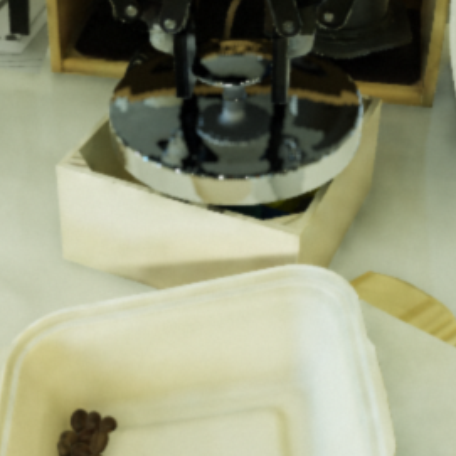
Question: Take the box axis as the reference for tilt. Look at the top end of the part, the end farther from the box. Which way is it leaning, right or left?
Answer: Left
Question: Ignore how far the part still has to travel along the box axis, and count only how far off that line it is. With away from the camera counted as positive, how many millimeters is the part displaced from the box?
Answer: -12.3 mm
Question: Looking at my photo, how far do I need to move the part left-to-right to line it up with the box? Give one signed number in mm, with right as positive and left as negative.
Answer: -4.6 mm
